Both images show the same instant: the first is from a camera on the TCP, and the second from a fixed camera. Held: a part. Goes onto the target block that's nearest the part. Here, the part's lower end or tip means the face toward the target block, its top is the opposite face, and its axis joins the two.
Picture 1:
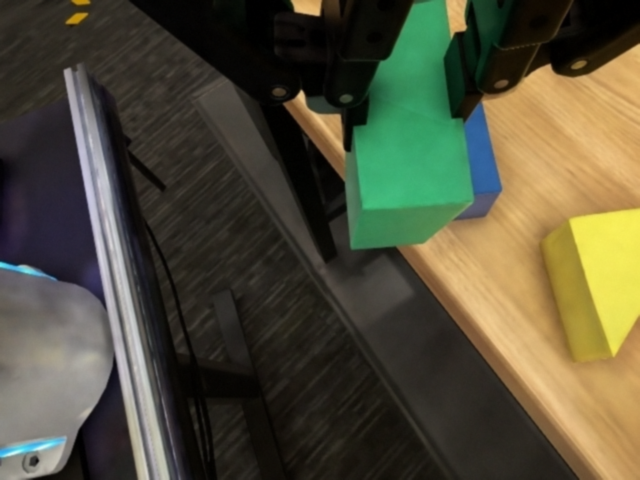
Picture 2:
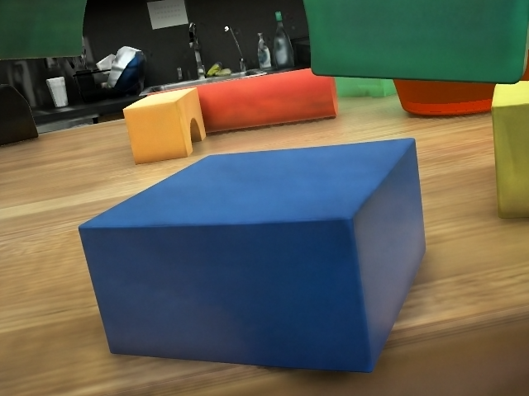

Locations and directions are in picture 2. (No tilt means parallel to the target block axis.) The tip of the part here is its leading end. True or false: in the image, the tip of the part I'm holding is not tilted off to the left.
False
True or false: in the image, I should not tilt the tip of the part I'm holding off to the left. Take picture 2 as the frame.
True
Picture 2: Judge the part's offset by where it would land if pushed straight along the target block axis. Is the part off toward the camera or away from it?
toward
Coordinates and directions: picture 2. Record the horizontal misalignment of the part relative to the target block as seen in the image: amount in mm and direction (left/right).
17.4 mm left
